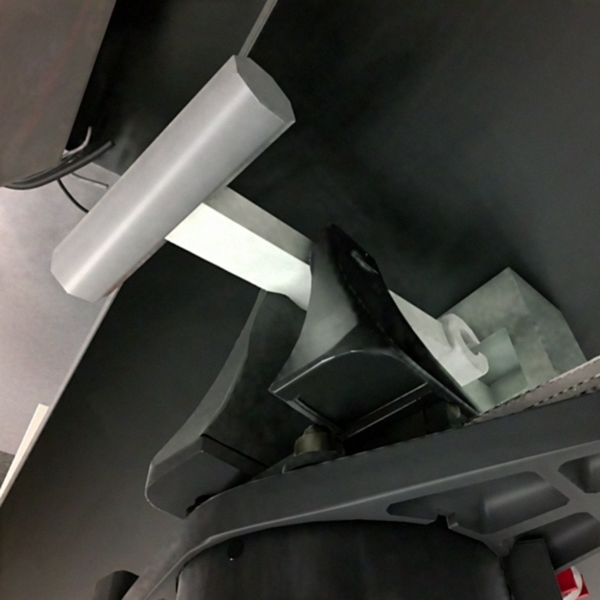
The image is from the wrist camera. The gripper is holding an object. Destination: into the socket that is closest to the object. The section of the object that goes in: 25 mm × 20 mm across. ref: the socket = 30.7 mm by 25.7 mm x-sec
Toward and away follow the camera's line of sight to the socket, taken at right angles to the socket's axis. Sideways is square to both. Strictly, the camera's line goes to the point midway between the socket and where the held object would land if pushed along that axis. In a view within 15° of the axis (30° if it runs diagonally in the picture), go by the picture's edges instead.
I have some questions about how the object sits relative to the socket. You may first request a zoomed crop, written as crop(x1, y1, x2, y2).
crop(360, 280, 560, 480)
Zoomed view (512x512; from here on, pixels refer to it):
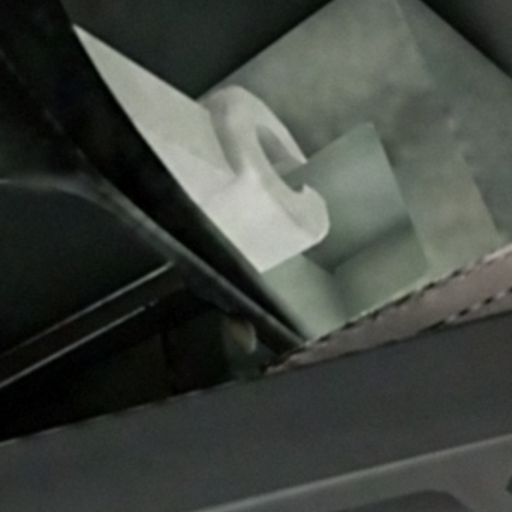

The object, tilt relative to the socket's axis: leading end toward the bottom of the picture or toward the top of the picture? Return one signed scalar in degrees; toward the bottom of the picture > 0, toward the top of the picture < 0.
-3

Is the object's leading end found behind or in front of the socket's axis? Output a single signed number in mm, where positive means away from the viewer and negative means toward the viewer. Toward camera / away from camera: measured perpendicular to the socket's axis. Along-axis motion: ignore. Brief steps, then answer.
Leading end at (261, 214), socket at (326, 235)
Gap along the axis ≈ 5.4 mm
Pushed straight in, it lands at (283, 230)
Its miss has a component of 37.6 px away from the viewer
Scale that way ≈ 4.78 px/mm
Offset = 37.6 / 4.78 = 7.9 mm
=> 7.9

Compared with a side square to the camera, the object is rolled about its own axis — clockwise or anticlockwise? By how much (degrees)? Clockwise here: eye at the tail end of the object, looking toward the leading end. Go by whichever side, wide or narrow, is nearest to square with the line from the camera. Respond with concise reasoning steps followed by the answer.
Across its leading end, its midline runs from (206, 245) to (318, 183)
Square to the camera, that would run from (228, 271) to (294, 157)
So it's rolled about 34° clockwise
=> 34° clockwise

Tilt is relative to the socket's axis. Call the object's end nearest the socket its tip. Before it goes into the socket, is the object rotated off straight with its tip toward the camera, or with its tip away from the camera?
It's rotated with its tip away from the camera.

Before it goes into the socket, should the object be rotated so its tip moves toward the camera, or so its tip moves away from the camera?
It should be rotated so its tip moves toward the camera.

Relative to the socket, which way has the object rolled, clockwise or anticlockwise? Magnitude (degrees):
1° clockwise
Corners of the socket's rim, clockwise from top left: (238, 205), (370, 117), (432, 271), (281, 360)
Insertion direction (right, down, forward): [0.76, 0.50, 0.42]
